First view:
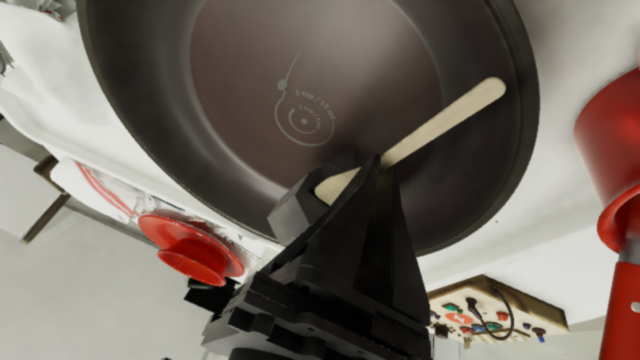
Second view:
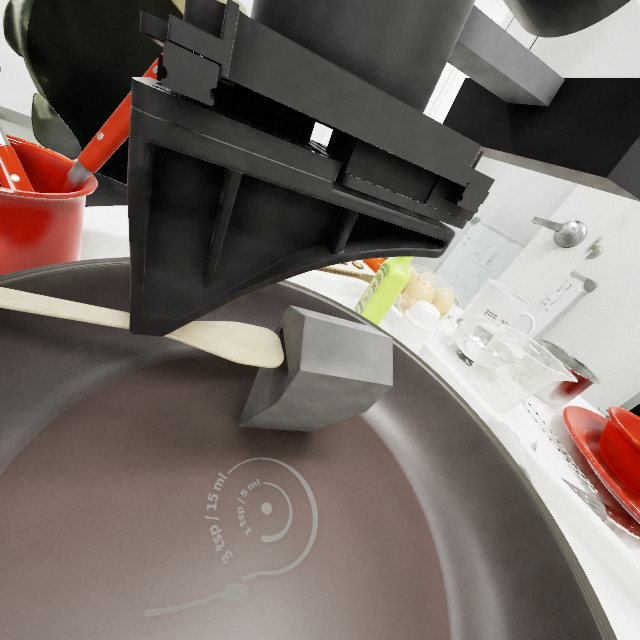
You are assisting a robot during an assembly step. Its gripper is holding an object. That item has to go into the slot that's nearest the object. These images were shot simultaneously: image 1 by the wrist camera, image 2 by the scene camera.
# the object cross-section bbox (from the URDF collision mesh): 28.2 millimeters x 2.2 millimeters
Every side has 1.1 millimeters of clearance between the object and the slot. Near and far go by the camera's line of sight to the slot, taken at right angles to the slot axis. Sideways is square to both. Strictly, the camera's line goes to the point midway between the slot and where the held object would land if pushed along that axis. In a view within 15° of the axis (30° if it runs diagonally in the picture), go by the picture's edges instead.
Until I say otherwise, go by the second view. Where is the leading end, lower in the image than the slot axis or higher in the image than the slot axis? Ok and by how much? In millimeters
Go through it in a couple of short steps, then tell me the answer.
Leading end at x=281, y=349, slot at x=283, y=350
Gap along the axis ≈ 0.9 mm
Pushed straight in, it lands at x=283, y=349
Its miss has a component of 1.1 px toward the top of the picture
Scale that way ≈ 2.02 px/mm
Offset = 1.1 / 2.02 = 0.5 mm
Answer: higher, 0.5 mm
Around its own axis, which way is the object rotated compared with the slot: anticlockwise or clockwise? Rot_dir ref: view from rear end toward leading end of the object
anticlockwise
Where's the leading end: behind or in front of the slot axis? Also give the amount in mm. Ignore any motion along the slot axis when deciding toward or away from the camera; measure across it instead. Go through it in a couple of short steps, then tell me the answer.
The second view: leading end at x=281, y=349, slot at x=283, y=350
The first view: leading end at x=325, y=201, slot at x=324, y=201
Let g be the gap along the axis, d the offset away from the second view's camera, and s the offset downward in the second view
s ≈ -0.5 mm
In the second view it looks 1.0 mm out along the axis: 0.93 g + 0.36 d = 1.0
In the first view it looks 0.9 mm out along the axis: 0.64 g + 0.71 d + 0.29 s = 0.9
Solving: g = 0.8 mm, d = 0.8 mm
Answer: behind, 0.8 mm
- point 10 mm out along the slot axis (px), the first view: x=331, y=196
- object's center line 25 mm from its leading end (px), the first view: x=345, y=188
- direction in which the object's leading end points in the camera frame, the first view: [-0.52, 0.43, 0.74]
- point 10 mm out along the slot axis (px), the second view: x=264, y=347
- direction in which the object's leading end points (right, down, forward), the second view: [0.87, 0.21, 0.44]
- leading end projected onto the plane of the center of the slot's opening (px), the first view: x=325, y=202
